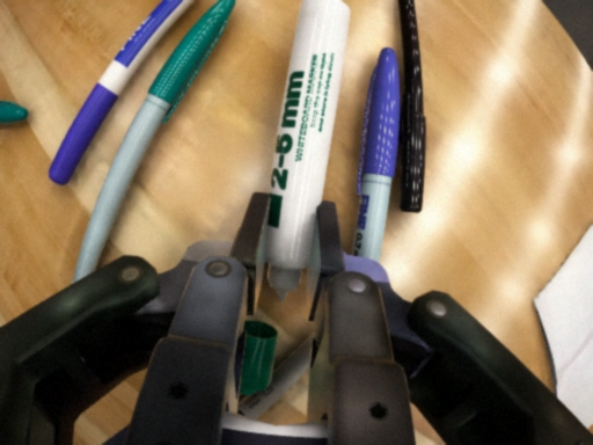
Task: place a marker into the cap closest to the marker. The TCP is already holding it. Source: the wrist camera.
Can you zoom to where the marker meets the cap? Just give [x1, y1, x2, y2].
[210, 180, 420, 390]
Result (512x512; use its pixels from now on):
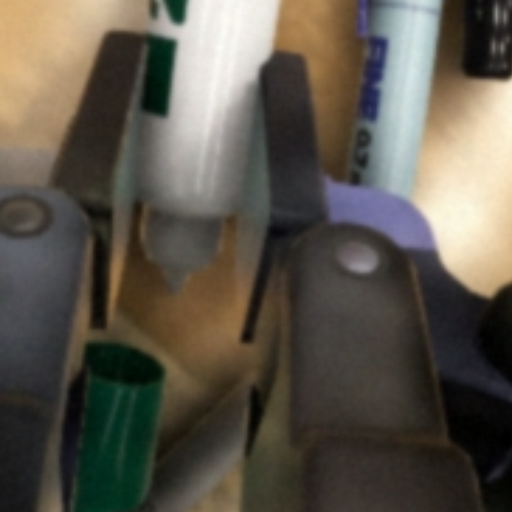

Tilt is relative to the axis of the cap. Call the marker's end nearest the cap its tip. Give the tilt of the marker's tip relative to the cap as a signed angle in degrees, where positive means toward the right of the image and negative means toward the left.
+5°

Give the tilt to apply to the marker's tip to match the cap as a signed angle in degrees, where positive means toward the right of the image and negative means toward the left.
-5°

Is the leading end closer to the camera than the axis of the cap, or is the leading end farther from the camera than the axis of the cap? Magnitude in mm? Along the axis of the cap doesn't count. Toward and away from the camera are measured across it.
Farther, 3 mm

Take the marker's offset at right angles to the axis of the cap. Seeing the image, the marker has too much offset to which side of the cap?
The right

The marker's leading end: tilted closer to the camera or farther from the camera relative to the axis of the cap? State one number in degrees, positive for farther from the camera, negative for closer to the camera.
8
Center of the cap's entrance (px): (117, 363)
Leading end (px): (174, 294)
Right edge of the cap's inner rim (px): (163, 374)
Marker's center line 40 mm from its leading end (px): (214, 27)
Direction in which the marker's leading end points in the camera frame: [-0.15, 0.97, 0.19]
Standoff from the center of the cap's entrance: 12 mm
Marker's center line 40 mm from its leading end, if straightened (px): (240, 32)
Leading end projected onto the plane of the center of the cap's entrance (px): (156, 363)
